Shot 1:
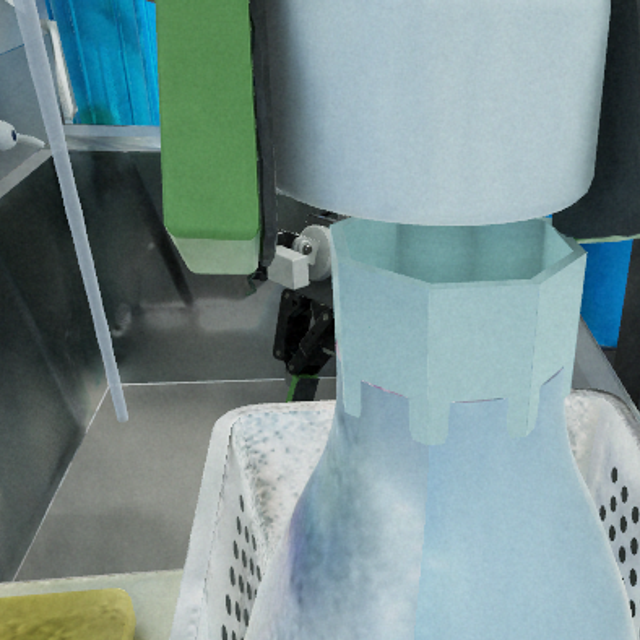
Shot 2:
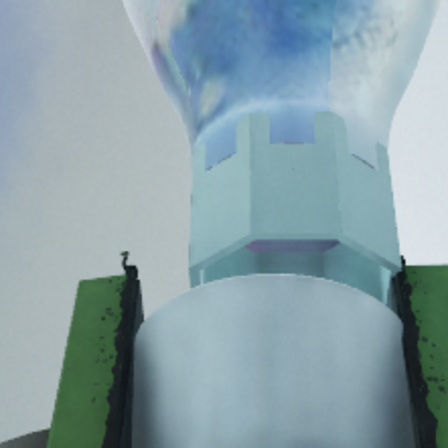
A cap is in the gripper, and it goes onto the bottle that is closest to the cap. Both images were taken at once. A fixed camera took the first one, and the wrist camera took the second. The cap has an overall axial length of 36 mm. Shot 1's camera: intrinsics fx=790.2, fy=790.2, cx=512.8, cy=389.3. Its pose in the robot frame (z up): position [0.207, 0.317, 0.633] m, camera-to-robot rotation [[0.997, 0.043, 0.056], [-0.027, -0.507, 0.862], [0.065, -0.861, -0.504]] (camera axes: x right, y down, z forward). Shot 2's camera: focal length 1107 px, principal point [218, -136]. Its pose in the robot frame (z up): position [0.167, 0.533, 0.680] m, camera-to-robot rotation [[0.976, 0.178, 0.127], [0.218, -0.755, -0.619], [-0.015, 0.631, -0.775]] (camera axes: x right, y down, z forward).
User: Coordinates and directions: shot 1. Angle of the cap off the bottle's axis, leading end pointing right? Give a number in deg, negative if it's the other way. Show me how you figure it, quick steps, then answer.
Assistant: Leading end at [429, 178]
10 mm back along its center line: [431, 79]
If it were straight, that would be at [430, 79]
The difference has a component of 0.9 px right
At about 9.95 px/mm, that's 0.9 / 9.95 = 0.1 mm
Its rear end leans asin(0.1 / 10) = 1° that way, so its leading end points left
Answer: -1
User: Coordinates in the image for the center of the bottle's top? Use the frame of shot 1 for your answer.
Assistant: [456, 237]
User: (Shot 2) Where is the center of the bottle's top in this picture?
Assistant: [294, 291]
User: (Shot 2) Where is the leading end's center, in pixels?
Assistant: [271, 341]
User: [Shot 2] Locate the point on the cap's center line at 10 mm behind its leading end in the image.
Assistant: [273, 423]
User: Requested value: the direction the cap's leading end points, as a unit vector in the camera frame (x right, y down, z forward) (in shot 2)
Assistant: [0.01, -0.63, 0.77]
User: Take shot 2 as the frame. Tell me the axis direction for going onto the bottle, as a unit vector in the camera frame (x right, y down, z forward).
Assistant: [0.01, -0.63, 0.78]
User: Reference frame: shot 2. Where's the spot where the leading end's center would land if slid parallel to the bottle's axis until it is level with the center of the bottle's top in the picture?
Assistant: [270, 291]
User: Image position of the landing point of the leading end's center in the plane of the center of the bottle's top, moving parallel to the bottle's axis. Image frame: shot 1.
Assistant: [428, 238]
